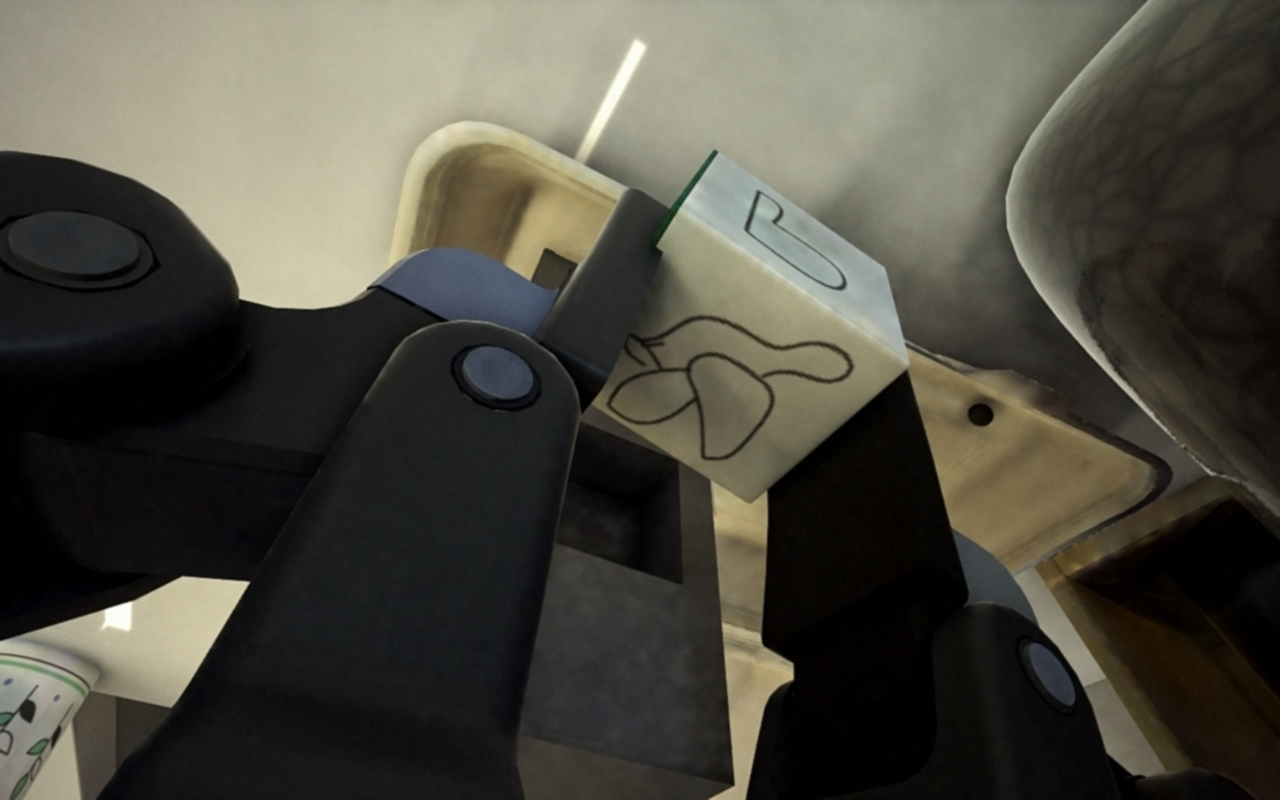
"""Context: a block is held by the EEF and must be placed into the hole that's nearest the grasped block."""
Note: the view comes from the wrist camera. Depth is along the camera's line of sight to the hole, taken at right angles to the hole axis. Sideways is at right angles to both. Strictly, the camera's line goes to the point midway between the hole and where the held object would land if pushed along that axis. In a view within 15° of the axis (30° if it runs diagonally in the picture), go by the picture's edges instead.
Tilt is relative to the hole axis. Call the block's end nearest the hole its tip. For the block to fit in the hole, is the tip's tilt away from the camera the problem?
Yes
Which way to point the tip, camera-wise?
Toward the camera.
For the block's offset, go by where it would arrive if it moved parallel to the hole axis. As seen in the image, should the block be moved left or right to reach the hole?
Left
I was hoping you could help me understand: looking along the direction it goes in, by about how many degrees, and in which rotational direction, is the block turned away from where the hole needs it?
14° clockwise
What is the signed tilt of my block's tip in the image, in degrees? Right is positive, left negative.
-2°
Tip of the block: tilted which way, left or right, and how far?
2° to the left
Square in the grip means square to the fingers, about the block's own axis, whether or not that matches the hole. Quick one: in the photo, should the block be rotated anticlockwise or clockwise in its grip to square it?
It should be rotated anticlockwise in its grip.
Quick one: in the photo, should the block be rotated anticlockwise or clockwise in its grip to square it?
It should be rotated anticlockwise in its grip.
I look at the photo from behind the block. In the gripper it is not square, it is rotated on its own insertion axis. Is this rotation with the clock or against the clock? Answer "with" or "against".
with
